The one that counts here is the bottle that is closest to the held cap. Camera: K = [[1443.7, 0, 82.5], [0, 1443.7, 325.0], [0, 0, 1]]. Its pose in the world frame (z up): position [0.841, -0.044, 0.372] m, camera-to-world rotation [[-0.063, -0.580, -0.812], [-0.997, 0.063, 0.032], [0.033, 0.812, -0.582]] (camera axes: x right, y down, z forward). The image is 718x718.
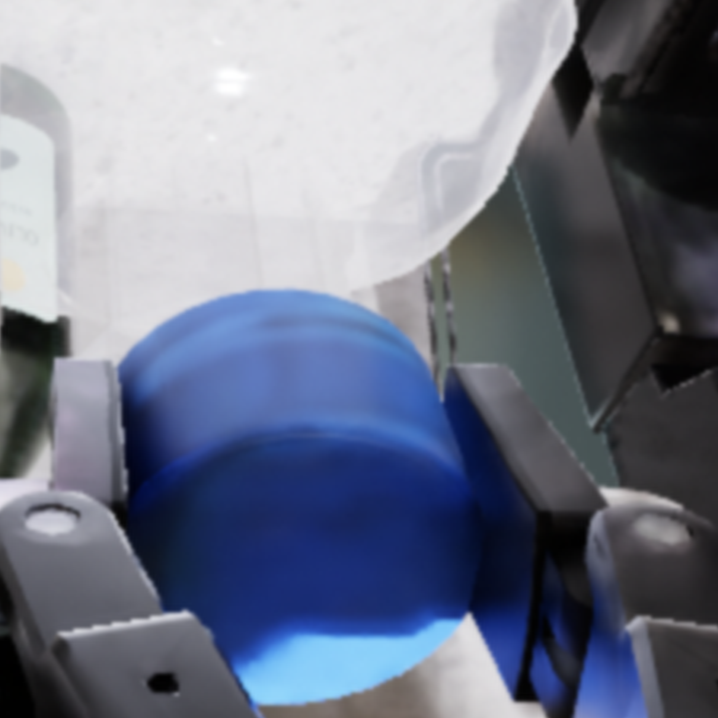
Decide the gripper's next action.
Swing the held cap's back end 2° left and 19° farther from the camera, pivoting on its leading end. Move the held cap 5.5 mm left. Then guide it straight on.
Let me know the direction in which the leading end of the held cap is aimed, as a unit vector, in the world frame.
[-0.33, 0.01, -0.94]
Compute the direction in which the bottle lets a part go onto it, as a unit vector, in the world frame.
[0.00, 0.00, -1.00]
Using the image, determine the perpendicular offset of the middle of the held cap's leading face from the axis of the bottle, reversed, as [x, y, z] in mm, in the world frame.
[-0.3, 5.5, 0.0]
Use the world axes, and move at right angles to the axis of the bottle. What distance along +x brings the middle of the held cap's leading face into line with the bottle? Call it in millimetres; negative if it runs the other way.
-0.3
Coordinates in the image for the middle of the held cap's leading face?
(264, 425)
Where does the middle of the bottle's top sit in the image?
(214, 380)
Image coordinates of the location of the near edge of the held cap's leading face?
(247, 284)
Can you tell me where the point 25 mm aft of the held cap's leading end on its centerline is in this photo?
(292, 571)
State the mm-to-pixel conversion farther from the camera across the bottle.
4.3
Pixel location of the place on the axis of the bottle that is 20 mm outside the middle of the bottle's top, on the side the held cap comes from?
(229, 522)
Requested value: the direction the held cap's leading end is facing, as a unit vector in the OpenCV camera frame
[-0.02, -0.58, 0.82]
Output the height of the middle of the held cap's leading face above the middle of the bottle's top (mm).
7.2 mm
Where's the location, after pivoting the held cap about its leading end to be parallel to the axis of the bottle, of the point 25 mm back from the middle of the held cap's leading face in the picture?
(287, 615)
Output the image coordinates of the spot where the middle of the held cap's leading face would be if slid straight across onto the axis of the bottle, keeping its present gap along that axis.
(219, 429)
